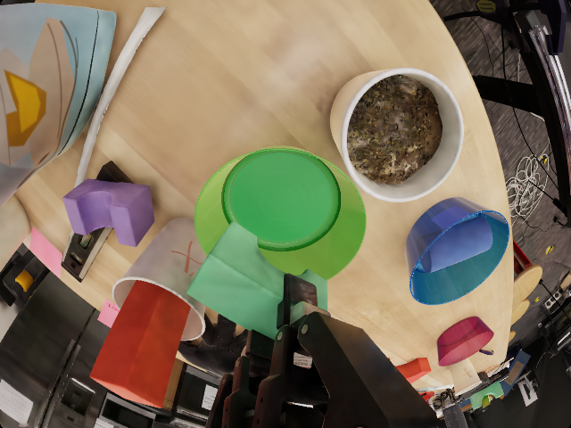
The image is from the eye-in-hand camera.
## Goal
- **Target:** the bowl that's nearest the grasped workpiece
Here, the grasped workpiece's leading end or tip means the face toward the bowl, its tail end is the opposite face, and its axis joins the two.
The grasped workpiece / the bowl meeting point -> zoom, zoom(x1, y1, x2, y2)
zoom(140, 70, 470, 400)
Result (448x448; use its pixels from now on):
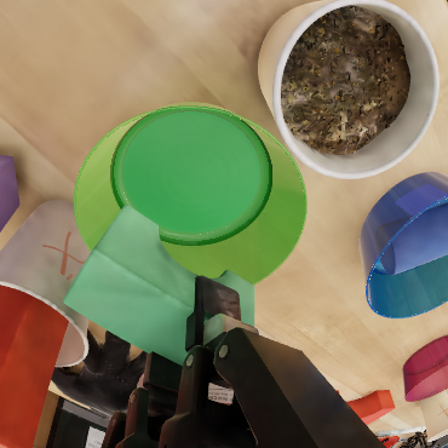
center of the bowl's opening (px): (189, 223)
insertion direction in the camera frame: [0.01, -0.53, 0.85]
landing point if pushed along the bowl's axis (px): (175, 249)
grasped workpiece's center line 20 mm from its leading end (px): (164, 297)
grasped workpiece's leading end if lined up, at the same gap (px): (188, 244)
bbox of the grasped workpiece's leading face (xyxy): [94, 202, 256, 324]
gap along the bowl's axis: 16.0 mm

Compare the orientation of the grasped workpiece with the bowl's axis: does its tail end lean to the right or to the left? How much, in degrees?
8° left

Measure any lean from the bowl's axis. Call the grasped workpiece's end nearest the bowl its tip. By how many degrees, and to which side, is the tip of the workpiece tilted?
8° to the right

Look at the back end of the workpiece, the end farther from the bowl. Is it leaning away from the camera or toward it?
Toward it
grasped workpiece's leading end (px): (173, 270)
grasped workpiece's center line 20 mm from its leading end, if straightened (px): (170, 301)

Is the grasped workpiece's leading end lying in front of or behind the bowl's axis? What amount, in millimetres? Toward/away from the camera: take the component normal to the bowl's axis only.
18.0 mm behind
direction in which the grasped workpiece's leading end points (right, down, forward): [0.13, -0.42, 0.90]
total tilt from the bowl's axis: 10°
